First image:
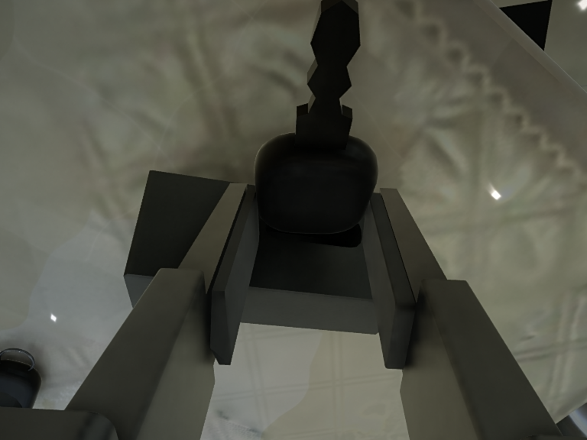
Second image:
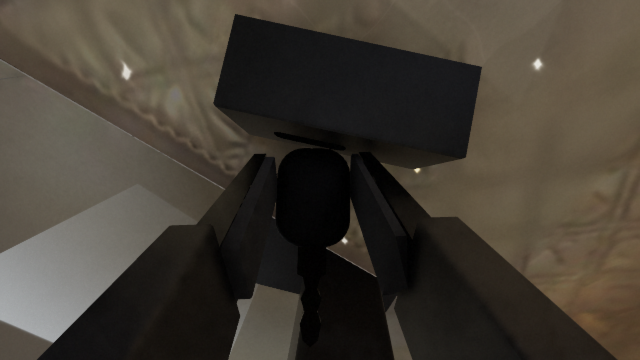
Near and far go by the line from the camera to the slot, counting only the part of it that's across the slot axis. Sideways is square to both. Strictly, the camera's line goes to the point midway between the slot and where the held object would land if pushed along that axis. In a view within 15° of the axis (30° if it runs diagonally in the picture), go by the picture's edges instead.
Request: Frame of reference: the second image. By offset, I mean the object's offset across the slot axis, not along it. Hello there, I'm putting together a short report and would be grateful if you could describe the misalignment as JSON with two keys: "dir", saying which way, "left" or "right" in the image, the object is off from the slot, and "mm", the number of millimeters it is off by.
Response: {"dir": "right", "mm": 2.3}
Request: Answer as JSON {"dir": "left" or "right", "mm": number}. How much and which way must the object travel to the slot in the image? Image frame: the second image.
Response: {"dir": "left", "mm": 2.3}
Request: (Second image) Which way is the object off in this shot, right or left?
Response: It's off to the right.
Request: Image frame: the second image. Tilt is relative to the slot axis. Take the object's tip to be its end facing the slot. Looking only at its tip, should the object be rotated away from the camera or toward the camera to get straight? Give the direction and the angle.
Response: Toward the camera, 6°
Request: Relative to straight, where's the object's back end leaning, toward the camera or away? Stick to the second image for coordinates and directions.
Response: It's leaning toward the camera.
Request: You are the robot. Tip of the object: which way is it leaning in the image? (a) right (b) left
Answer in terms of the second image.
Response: b
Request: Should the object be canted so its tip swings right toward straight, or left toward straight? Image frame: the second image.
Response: Right
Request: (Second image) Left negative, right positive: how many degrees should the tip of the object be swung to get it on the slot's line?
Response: 10°
